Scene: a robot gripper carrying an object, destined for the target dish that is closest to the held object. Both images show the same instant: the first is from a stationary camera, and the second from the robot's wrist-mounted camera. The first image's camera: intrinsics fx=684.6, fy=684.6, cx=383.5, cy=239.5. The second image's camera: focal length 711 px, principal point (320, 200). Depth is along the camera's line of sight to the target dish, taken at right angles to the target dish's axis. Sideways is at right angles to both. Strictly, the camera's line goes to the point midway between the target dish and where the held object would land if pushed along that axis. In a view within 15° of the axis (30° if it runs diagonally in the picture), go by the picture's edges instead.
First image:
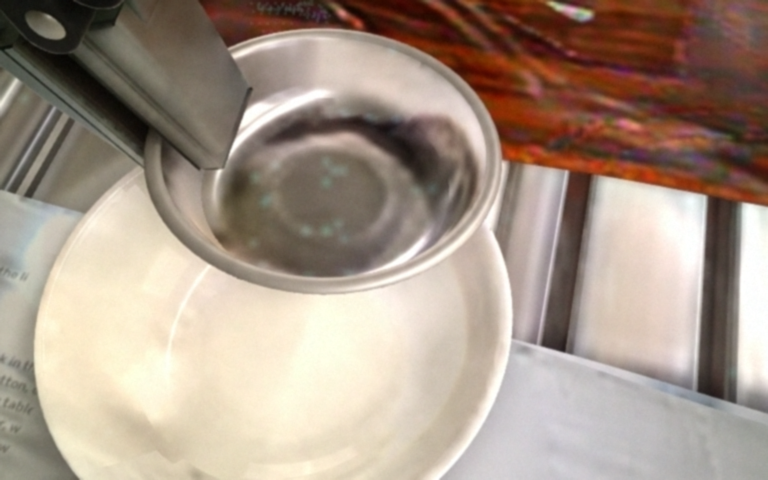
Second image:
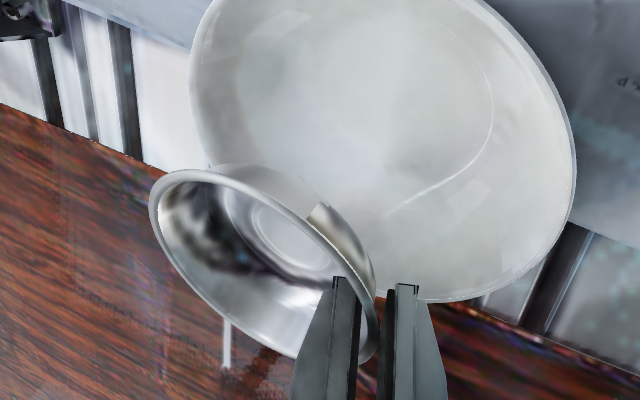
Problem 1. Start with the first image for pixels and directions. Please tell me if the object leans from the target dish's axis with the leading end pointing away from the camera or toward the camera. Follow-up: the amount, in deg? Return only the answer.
toward, 5.8°
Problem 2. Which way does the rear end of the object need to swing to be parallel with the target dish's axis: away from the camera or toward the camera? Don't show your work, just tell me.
toward
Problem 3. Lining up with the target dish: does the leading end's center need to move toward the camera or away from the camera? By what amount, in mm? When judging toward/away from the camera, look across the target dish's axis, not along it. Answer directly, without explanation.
toward, 11.5 mm
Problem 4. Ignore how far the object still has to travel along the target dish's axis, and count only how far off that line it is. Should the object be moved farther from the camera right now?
No
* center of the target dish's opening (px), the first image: (272, 299)
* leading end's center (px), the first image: (326, 193)
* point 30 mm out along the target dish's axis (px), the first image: (243, 234)
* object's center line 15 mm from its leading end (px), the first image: (326, 141)
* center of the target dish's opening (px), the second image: (359, 151)
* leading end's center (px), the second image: (291, 234)
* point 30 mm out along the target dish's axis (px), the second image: (299, 223)
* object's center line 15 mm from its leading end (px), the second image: (257, 277)
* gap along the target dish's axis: 16.8 mm
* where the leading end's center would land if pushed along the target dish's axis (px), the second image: (323, 196)
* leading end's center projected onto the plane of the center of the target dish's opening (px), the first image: (334, 232)
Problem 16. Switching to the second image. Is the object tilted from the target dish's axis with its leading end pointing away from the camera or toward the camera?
toward
